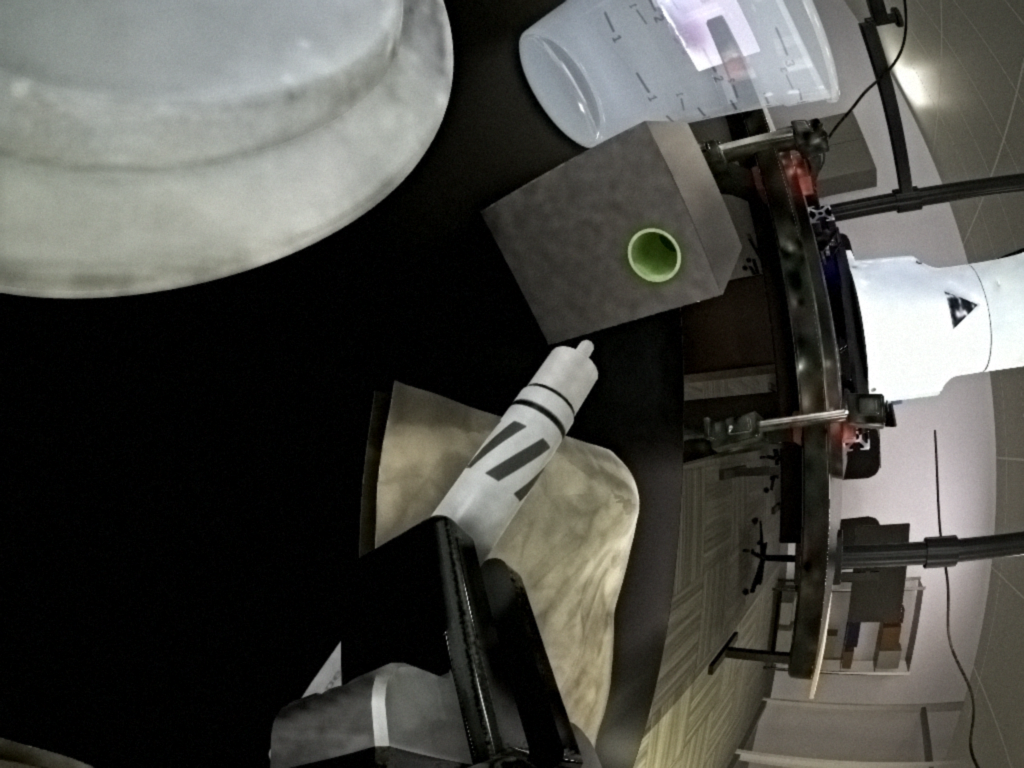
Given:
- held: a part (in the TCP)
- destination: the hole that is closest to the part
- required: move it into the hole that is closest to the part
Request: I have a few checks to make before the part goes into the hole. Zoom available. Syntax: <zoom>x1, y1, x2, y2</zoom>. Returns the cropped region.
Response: <zoom>370, 160, 760, 550</zoom>
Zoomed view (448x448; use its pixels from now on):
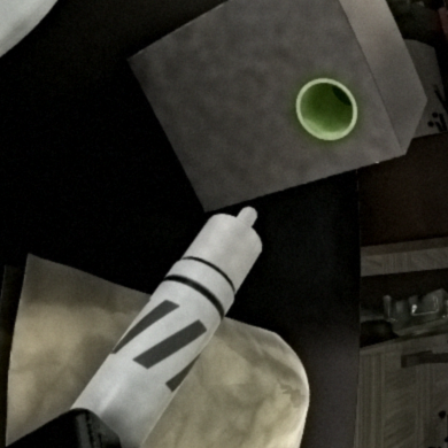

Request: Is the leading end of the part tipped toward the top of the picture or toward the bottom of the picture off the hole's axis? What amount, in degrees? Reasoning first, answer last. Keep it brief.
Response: Leading end at (252, 209)
30 mm back along its center line: (168, 336)
If it were straight, that would be at (167, 297)
The difference has a component of 45.5 px toward the bottom of the picture
At about 4.86 px/mm, that's 45.5 / 4.86 = 9.4 mm
Its rear end leans asin(9.4 / 30) = 18° that way, so its leading end points toward the top of the picture
So: 18° up

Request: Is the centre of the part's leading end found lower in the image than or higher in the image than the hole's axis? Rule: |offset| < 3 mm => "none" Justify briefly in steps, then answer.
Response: Leading end at (252, 209), hole at (326, 109)
Gap along the axis ≈ 31.1 mm
Pushed straight in, it lands at (305, 153)
Its miss has a component of 47.9 px toward the bottom of the picture
Scale that way ≈ 4.06 px/mm
Offset = 47.9 / 4.06 = 11.8 mm
So: lower

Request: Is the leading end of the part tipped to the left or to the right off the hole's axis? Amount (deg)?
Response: 1° right
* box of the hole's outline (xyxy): [300, 82, 352, 136]
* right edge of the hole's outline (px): (352, 116)
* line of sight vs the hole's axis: 23°
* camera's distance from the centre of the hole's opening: 12.0 cm
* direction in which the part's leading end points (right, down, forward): [0.53, -0.71, 0.46]
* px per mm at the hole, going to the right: 4.4
